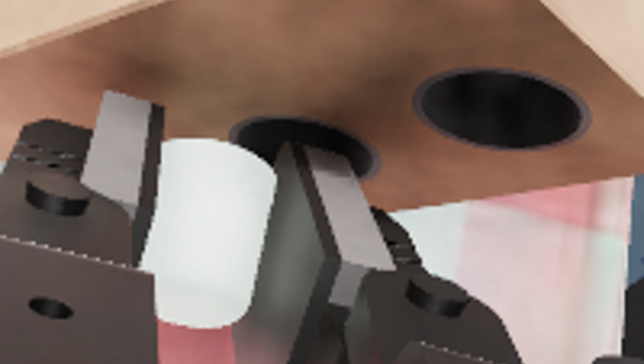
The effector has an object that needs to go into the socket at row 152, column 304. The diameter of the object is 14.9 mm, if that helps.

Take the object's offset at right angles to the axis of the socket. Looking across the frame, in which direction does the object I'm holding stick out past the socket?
To the left.
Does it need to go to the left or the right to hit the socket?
right
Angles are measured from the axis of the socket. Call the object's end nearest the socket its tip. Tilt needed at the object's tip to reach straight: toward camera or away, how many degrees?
Toward, 6°
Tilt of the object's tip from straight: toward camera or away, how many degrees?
Away, 6°
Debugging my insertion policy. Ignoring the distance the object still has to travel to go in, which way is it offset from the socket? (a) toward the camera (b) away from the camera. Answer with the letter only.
a
